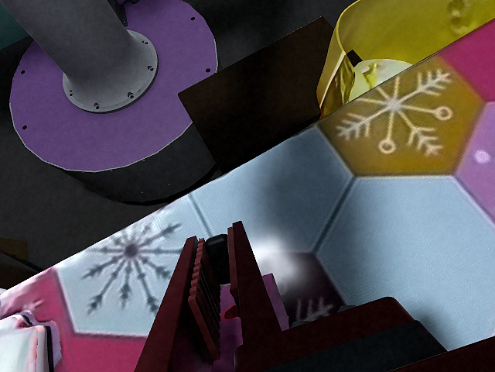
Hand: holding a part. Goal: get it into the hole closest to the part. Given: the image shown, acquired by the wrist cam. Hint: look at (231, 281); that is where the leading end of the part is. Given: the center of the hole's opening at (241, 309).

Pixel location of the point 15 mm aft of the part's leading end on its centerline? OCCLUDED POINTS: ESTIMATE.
(219, 247)
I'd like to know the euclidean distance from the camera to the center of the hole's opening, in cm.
13.8 cm
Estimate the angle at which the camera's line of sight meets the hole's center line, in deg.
66°
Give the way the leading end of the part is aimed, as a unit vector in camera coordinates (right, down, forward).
[0.31, 0.93, 0.20]
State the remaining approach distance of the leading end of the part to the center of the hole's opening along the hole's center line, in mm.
13.9 mm
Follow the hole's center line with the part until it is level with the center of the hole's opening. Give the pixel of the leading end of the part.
(243, 313)
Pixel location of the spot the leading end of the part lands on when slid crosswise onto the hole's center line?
(230, 278)
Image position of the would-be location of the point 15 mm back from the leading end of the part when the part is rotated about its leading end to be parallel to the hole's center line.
(219, 246)
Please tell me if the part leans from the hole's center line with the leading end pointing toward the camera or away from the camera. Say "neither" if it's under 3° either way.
away
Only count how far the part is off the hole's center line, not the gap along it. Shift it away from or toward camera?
Away
